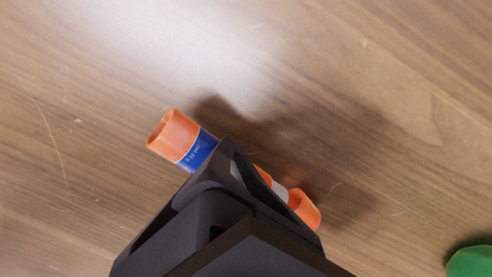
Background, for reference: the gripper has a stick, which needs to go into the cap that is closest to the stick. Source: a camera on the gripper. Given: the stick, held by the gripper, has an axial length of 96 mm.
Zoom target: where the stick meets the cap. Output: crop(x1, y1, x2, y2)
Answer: crop(170, 50, 390, 270)
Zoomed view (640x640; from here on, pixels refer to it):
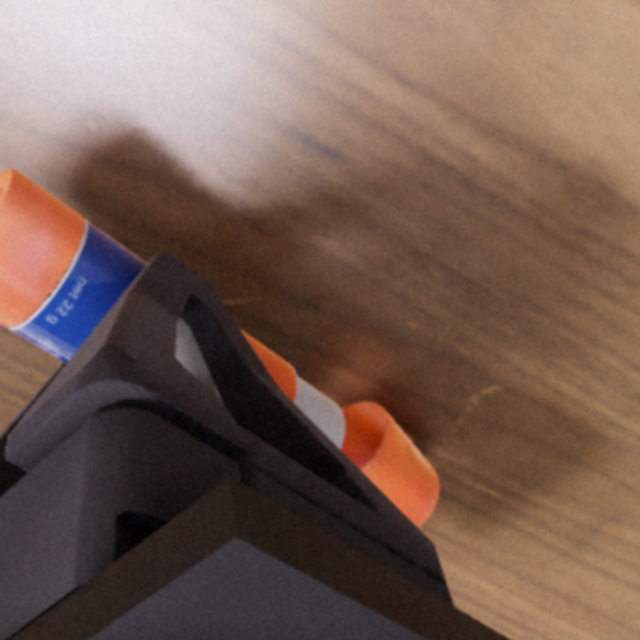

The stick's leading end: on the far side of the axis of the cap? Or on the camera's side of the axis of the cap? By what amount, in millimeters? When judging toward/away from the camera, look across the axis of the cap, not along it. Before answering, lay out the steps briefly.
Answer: Leading end at [307, 443], cap at [343, 442]
Gap along the axis ≈ 11.2 mm
Pushed straight in, it lands at [334, 472]
Its miss has a component of 15.8 px towards the camera
Scale that way ≈ 2.31 px/mm
Offset = 15.8 / 2.31 = 6.8 mm
Answer: Camera's side, 6.8 mm

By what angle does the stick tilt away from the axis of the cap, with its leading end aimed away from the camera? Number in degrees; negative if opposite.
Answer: +7

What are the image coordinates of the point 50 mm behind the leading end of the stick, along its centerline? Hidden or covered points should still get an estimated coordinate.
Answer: [152, 342]

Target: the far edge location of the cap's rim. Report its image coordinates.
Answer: [324, 422]

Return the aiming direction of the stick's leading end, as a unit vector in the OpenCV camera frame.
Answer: [0.72, 0.54, 0.42]

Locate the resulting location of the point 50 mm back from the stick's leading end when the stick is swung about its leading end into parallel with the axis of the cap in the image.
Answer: [176, 302]
